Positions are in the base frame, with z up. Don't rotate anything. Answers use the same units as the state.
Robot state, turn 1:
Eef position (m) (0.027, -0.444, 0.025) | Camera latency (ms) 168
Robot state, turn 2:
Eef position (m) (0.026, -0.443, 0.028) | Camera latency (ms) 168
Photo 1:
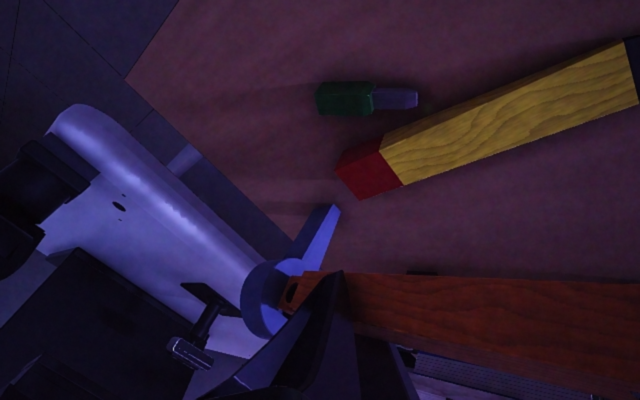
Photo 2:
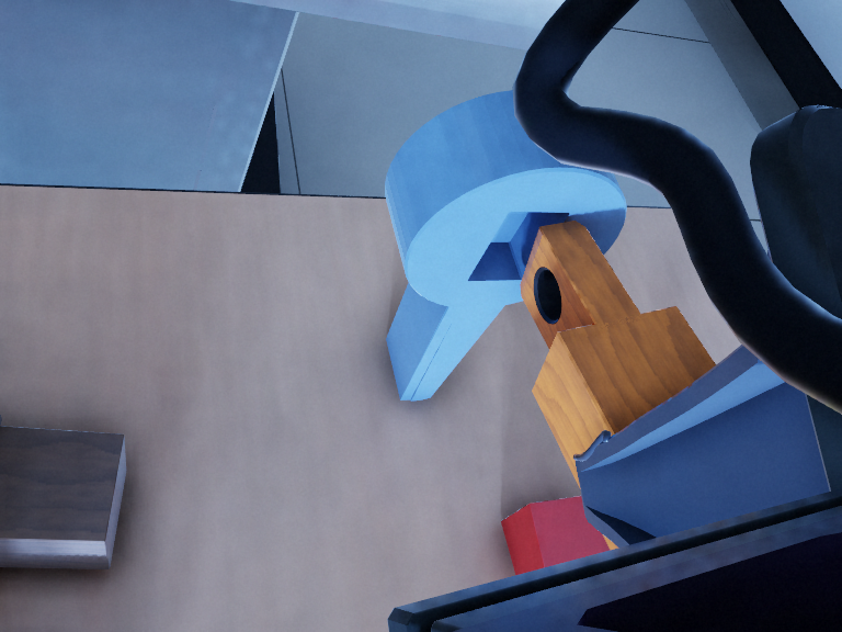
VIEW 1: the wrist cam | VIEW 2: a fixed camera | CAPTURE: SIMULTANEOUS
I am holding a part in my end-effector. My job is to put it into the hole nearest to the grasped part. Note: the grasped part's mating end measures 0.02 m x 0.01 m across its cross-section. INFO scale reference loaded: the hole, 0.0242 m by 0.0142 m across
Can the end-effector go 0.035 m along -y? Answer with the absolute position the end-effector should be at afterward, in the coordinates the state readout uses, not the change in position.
(0.026, -0.478, 0.028)
